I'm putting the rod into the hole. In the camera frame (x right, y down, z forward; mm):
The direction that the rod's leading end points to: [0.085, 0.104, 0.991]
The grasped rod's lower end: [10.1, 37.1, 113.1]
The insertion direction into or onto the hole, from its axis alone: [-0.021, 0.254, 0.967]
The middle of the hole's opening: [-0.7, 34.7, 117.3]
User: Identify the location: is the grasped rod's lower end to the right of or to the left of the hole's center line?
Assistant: right
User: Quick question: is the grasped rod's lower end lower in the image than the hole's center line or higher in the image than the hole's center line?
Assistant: lower
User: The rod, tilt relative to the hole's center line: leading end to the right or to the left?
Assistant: right
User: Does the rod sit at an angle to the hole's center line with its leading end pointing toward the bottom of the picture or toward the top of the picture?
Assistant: up
